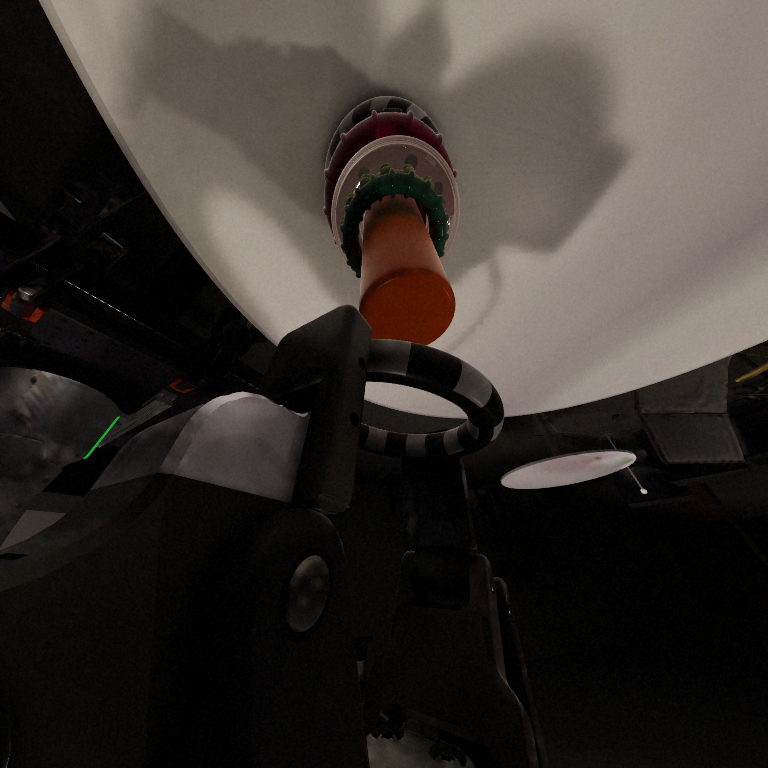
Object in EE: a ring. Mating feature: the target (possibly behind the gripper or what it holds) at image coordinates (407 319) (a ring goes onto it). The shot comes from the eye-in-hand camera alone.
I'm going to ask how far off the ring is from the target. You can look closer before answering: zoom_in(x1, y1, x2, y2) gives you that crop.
zoom_in(250, 230, 540, 520)
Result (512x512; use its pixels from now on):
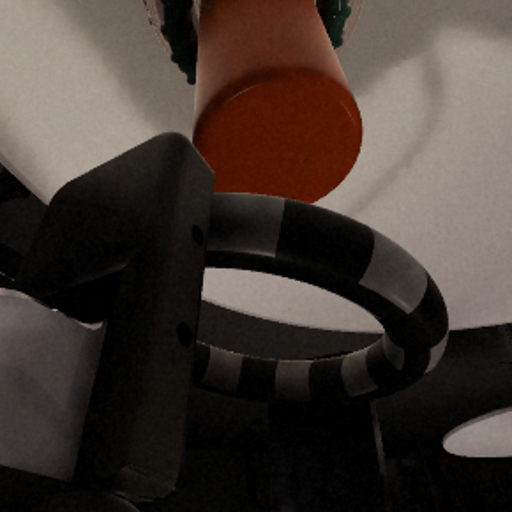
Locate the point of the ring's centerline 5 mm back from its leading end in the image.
(253, 328)
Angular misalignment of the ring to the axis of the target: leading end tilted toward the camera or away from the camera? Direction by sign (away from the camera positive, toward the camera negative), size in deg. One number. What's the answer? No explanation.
-1.9
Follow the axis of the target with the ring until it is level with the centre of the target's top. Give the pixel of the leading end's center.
(245, 161)
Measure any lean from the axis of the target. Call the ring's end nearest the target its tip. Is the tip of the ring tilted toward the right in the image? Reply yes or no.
yes
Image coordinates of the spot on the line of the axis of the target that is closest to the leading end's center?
(301, 298)
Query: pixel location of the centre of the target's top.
(278, 157)
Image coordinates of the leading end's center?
(258, 303)
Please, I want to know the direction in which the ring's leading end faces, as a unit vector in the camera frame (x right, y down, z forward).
[0.18, -0.82, 0.55]
